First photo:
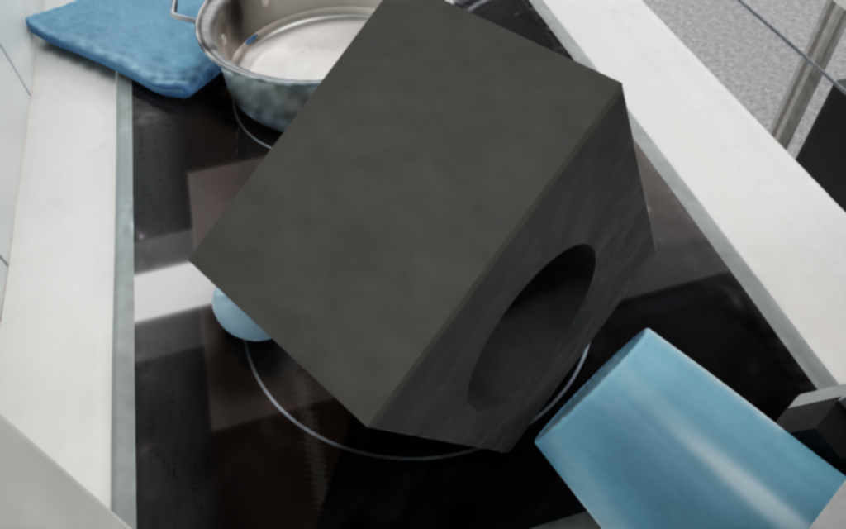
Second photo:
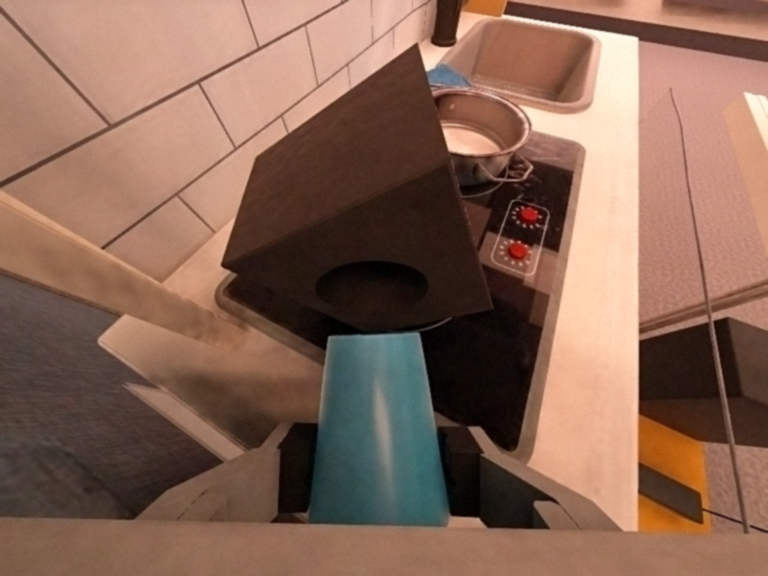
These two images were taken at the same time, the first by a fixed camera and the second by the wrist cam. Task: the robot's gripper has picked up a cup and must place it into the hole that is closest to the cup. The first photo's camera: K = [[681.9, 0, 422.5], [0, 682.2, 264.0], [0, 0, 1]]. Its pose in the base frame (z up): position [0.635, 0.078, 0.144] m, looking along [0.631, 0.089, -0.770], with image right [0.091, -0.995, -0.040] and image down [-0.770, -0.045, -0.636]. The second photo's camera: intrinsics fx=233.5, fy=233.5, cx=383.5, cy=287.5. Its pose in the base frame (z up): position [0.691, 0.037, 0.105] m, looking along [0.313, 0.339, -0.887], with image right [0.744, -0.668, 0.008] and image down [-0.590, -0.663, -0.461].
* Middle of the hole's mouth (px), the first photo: (534, 330)
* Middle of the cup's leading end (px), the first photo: (590, 384)
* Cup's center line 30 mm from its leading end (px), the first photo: (709, 500)
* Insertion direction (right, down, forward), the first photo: [-0.71, -0.52, 0.47]
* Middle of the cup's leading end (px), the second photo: (374, 334)
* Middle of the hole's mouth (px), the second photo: (372, 292)
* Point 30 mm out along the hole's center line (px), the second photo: (375, 380)
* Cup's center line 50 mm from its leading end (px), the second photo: (379, 496)
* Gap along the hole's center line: 14.3 mm
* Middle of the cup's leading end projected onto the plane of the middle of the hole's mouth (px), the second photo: (373, 297)
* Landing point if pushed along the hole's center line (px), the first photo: (532, 342)

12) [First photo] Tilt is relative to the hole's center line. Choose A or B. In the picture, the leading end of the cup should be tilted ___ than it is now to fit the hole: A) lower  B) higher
A

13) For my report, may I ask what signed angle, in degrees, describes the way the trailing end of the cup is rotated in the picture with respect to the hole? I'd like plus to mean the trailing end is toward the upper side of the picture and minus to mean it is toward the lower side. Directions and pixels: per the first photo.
-8.6°

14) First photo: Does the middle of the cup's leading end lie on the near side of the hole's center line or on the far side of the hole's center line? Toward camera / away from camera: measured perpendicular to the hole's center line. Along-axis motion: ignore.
Far side

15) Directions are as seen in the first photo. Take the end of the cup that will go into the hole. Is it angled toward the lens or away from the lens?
Toward the lens

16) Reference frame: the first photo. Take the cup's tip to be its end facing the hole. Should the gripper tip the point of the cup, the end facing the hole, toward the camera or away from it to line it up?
Away from it
